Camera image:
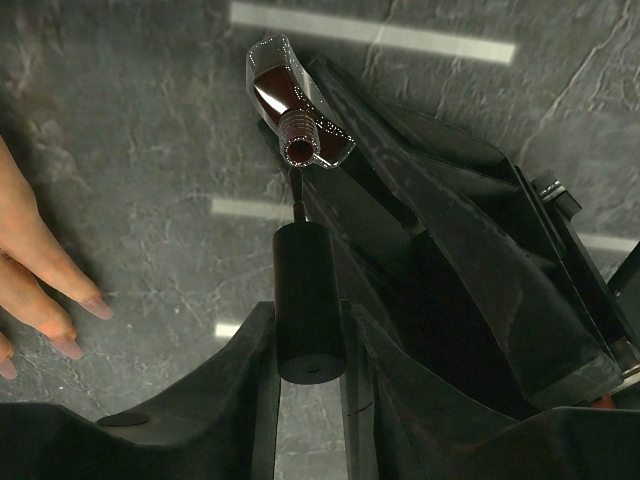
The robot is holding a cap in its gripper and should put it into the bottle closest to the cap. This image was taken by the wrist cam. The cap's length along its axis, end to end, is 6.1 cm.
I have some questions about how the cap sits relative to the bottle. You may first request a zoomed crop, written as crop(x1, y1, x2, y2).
crop(230, 130, 370, 270)
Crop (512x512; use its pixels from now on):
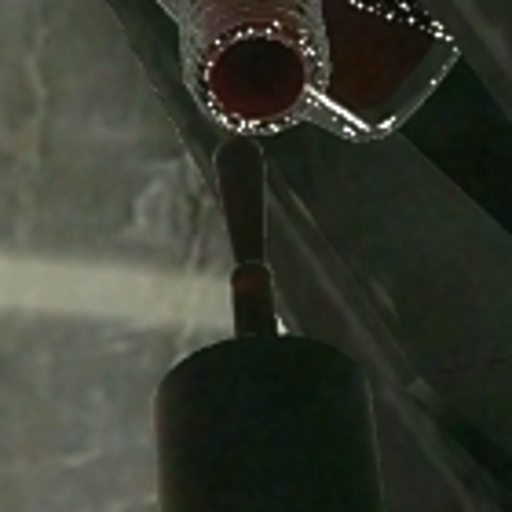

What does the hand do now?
Tilt the cap's back end 10.2 degrees towards the camera, pivoting on its leading end. Shift the cap 1.9 mm right. Then guide it straight in.

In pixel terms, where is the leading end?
(238, 148)

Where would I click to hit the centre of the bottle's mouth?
(257, 78)

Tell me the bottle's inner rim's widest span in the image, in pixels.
92

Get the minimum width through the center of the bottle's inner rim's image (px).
78

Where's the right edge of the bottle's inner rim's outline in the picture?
(303, 76)

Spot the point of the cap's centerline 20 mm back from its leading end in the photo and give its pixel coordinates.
(255, 348)

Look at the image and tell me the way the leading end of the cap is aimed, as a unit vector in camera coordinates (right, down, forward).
[-0.09, -0.78, 0.62]

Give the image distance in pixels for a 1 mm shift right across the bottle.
12.5

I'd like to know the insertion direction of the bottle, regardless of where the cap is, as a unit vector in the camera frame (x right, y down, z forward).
[-0.06, -0.66, 0.75]

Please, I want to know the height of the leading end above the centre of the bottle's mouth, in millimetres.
9.3

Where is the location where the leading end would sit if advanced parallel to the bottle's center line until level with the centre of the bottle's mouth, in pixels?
(234, 82)

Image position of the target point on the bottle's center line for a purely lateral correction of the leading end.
(262, 145)
